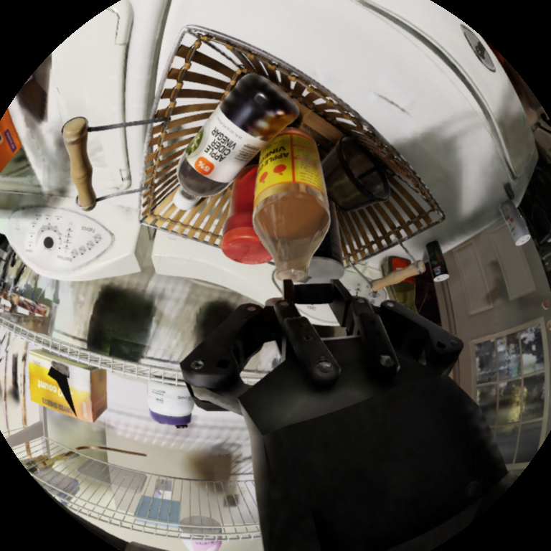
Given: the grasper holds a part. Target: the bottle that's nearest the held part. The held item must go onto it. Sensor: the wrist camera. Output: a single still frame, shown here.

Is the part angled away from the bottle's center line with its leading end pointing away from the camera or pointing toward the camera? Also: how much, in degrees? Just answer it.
Toward, 20 deg
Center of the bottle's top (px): (292, 276)
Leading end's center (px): (312, 284)
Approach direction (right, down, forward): [0.04, -0.91, 0.40]
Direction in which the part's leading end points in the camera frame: [-0.02, -1.00, 0.07]
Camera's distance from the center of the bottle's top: 16.8 cm
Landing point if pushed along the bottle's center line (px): (312, 273)
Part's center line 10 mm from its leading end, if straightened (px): (313, 297)
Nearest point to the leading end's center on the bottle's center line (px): (292, 286)
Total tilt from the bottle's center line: 20 deg
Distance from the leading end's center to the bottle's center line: 16.1 mm
